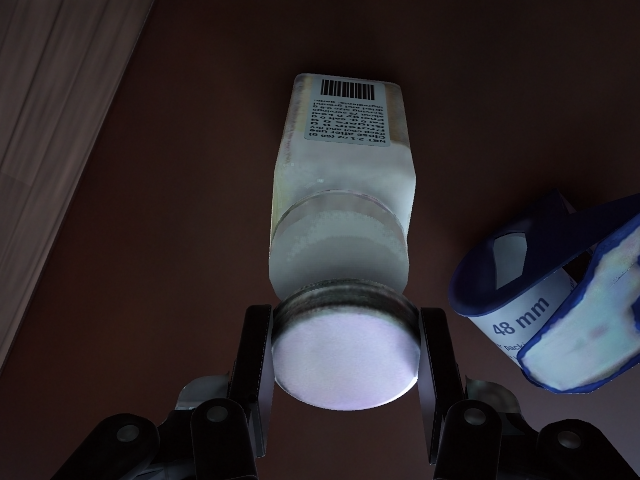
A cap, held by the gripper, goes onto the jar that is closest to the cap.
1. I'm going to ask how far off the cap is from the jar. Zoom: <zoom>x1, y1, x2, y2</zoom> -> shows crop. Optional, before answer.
<zoom>120, 110, 490, 480</zoom>
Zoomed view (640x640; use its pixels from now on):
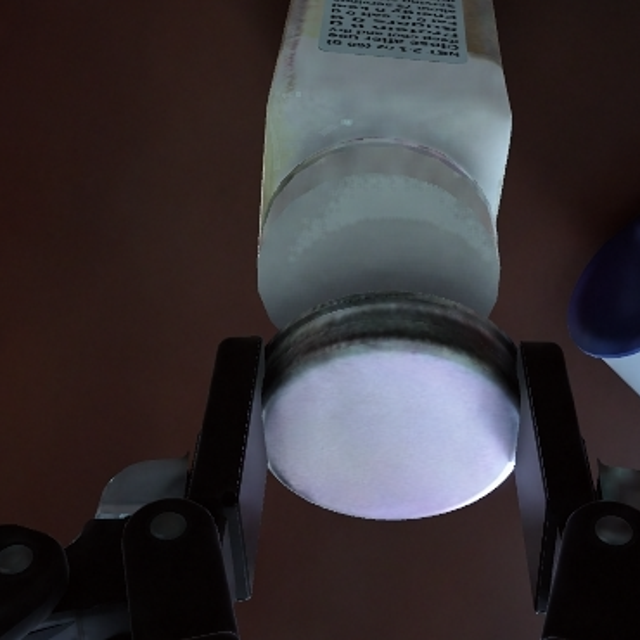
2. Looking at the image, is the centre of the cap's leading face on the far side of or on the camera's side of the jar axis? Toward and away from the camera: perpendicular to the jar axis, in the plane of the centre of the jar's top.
far side
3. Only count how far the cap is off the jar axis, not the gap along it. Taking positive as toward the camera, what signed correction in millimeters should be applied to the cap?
+18.3 mm
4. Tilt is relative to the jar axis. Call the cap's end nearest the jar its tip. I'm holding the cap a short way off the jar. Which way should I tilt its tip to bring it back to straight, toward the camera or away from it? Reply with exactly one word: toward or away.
away
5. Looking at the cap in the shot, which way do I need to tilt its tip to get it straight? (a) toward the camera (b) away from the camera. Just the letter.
b
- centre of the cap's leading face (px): (390, 388)
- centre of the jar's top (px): (377, 279)
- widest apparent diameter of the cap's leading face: 274 px
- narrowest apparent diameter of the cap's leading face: 184 px
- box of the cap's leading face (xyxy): [253, 289, 528, 474]
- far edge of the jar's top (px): (376, 376)
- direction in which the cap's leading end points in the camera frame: [0.03, -0.64, 0.77]
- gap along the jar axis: 4.7 mm
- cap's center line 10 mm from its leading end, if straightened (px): (390, 429)
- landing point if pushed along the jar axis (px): (390, 370)
